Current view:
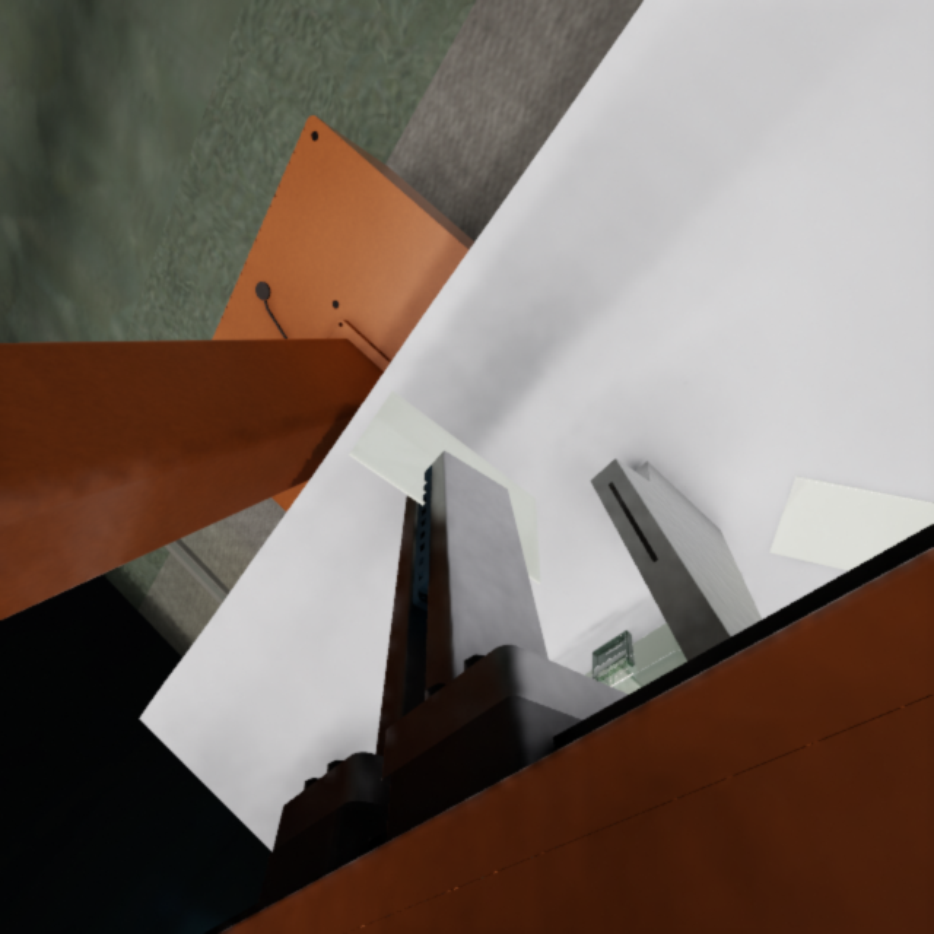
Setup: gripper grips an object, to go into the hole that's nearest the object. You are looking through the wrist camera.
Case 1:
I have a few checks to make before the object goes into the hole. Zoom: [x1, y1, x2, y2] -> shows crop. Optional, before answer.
[340, 380, 810, 850]
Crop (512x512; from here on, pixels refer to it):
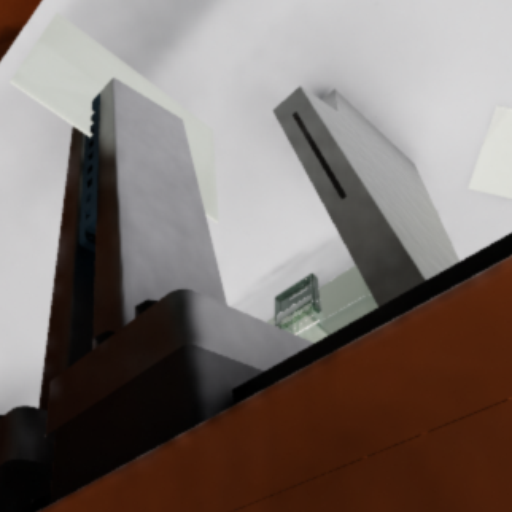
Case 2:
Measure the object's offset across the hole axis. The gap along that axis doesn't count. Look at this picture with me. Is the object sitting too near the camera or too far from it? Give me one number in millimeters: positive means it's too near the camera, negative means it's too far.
+7.7 mm
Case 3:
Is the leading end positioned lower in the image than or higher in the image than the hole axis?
Lower
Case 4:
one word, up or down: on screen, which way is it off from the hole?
down
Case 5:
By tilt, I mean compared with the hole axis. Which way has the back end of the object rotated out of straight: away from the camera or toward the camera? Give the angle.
Away from the camera, 14°
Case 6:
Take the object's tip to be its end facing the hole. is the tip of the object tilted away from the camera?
no
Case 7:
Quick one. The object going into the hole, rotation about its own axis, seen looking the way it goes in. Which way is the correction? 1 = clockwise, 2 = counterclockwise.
2
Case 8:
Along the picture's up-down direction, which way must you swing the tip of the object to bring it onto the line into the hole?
Upward
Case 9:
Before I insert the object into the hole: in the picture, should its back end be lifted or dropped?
Dropped
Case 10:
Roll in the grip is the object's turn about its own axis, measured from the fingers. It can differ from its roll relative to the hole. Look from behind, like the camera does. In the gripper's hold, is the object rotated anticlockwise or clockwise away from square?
It's rotated clockwise by 2 degrees.
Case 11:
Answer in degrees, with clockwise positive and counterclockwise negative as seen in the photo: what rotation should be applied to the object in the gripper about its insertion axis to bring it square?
-2°
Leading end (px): (215, 172)
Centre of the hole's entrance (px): (316, 151)
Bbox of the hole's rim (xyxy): [292, 111, 347, 200]
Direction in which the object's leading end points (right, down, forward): [0.78, 0.58, 0.24]
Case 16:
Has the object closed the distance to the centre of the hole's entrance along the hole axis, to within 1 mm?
No
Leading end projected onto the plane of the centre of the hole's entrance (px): (302, 215)
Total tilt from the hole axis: 15°
